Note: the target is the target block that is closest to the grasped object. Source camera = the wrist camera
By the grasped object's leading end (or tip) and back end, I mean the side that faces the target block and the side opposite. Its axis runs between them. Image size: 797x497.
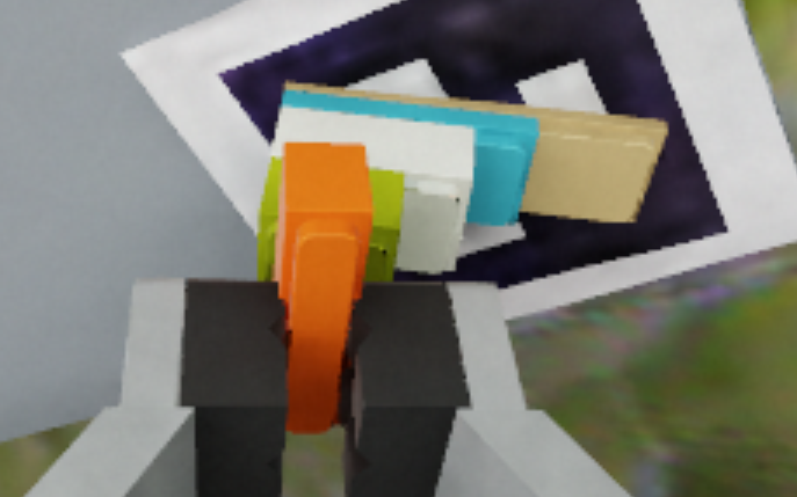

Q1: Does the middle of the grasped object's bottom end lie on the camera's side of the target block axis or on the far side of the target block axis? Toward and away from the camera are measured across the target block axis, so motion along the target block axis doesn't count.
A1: Camera's side
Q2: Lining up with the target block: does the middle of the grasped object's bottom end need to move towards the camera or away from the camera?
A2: Away
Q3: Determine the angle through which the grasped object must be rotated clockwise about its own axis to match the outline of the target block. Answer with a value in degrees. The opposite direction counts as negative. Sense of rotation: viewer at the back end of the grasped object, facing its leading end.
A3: -1
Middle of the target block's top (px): x=323, y=281
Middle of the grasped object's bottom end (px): x=312, y=259
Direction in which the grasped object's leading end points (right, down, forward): [-0.04, -0.68, 0.73]
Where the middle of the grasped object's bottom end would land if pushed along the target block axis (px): x=317, y=224
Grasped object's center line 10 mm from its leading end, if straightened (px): x=299, y=332
